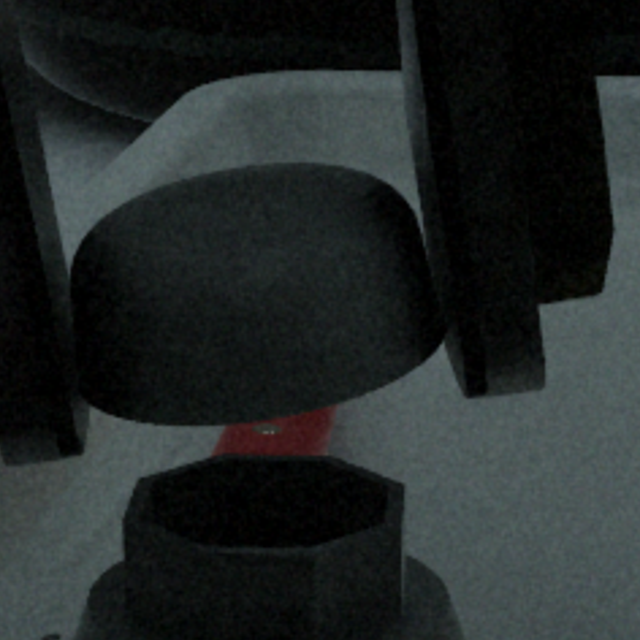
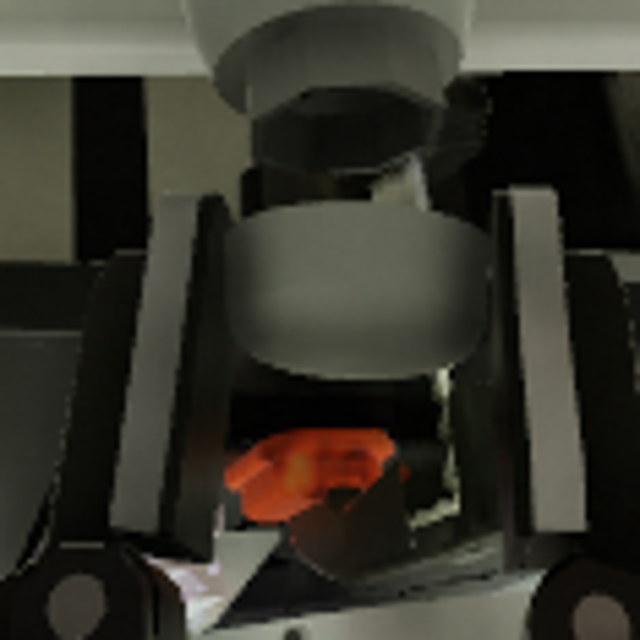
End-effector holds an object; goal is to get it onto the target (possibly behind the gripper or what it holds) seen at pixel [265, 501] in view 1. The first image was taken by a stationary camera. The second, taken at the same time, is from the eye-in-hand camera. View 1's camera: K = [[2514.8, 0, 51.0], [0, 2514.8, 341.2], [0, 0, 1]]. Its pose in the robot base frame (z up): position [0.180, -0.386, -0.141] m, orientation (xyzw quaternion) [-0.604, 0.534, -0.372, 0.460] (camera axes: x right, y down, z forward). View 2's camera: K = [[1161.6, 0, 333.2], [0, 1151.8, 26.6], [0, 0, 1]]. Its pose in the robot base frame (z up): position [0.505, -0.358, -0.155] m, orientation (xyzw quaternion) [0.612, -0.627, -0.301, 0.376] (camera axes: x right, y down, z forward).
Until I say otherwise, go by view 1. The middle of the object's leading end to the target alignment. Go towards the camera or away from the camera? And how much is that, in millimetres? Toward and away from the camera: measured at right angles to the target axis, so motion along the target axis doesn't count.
away, 2 mm
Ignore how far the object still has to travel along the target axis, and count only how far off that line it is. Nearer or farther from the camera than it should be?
nearer
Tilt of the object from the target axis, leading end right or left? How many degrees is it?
right, 8°
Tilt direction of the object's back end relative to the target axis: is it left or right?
left
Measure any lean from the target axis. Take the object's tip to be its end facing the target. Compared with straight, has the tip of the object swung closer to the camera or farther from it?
farther
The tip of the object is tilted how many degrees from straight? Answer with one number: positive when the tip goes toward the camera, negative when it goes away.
-3°
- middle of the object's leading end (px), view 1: [259, 348]
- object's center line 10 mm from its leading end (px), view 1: [240, 236]
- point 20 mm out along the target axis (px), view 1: [262, 276]
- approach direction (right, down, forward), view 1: [0.04, 0.95, 0.30]
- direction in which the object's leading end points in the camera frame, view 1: [0.18, 0.92, 0.34]
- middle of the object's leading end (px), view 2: [358, 248]
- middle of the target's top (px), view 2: [346, 133]
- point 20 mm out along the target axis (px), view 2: [366, 291]
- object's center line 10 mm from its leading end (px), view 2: [355, 335]
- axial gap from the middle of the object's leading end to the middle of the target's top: 14 mm
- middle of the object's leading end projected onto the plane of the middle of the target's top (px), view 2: [344, 140]
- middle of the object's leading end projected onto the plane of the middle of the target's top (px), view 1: [262, 509]
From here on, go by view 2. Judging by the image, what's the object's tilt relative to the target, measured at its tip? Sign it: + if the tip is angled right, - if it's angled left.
8°
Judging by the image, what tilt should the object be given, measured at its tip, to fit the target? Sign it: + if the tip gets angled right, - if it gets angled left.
-8°
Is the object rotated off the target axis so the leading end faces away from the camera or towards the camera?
towards
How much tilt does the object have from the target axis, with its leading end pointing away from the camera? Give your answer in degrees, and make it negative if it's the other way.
-3
